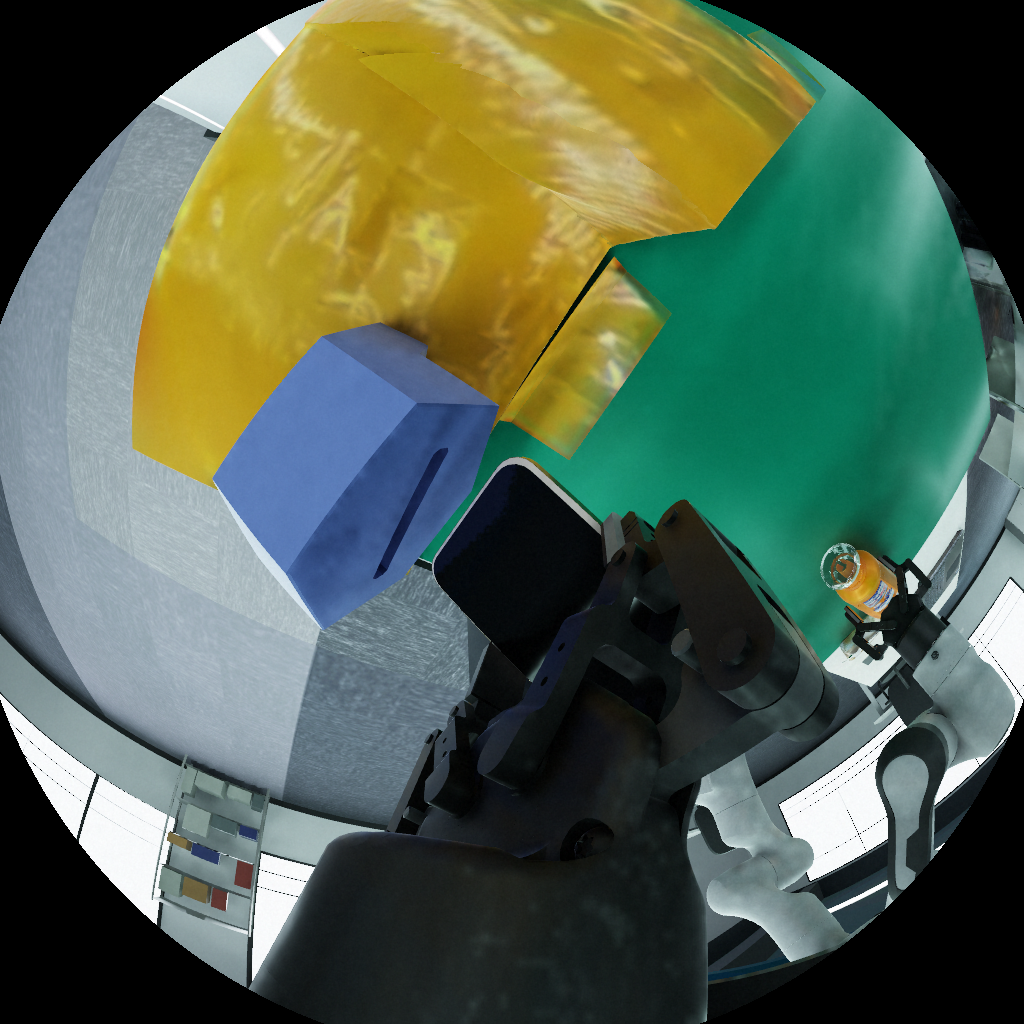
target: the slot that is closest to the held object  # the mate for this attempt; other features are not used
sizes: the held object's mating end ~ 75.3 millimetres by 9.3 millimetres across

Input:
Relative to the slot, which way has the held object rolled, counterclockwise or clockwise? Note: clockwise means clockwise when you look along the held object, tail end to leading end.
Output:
clockwise
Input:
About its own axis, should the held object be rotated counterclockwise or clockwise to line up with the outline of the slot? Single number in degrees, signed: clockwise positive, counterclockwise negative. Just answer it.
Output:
-2
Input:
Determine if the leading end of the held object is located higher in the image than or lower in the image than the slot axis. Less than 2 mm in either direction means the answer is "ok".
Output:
higher
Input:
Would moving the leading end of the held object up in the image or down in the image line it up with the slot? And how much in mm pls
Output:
down, 19.8 mm
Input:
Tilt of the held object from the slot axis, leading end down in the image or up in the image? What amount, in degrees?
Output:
up, 7°
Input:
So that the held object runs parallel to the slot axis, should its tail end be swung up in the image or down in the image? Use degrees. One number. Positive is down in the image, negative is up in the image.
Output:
-7
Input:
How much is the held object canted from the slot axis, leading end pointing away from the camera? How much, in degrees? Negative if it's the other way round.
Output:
5
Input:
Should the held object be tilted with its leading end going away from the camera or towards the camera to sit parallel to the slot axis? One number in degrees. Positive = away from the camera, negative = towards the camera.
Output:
-5
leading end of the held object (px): (466, 512)
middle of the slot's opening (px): (406, 519)
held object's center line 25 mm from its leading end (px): (506, 552)
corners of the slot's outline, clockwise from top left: (435, 450), (450, 447), (385, 572), (371, 581)
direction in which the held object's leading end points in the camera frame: [-0.69, -0.68, 0.24]
